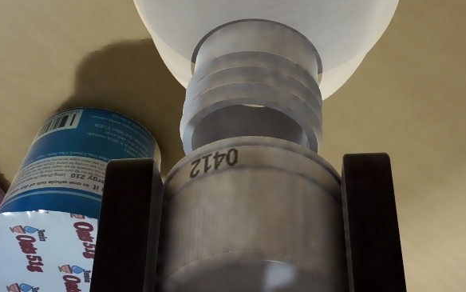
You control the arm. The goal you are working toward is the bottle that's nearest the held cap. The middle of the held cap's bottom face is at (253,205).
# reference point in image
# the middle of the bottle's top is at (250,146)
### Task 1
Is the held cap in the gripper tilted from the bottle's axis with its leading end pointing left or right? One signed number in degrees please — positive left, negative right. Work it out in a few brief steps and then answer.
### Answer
Leading end at (253,205)
10 mm back along its center line: (253,252)
If it were straight, that would be at (250,255)
The difference has a component of 2.6 px right
At about 6.21 px/mm, that's 2.6 / 6.21 = 0.4 mm
Its tail end leans asin(0.4 / 10) = 2° that way, so its leading end points left
=> 2
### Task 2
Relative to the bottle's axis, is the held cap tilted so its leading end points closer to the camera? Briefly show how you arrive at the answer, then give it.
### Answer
If it were straight, the held cap would be seen about 52° from end-on
It's seen about 47° from end-on
Its tail end leans 52 - 47 = 5° closer to the camera, so its leading end points farther from the camera
=> No
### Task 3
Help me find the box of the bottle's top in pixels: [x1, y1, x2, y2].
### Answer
[182, 97, 317, 190]
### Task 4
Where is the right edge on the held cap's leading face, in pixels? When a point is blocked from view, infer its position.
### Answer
(348,210)
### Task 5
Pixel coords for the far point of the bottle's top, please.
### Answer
(246,191)
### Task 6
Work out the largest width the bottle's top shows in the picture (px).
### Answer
135 px
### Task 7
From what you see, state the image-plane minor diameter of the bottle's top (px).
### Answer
92 px
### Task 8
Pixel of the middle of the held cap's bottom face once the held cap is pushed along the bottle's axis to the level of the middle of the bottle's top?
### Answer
(258,147)
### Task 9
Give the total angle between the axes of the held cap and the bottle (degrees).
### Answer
5°
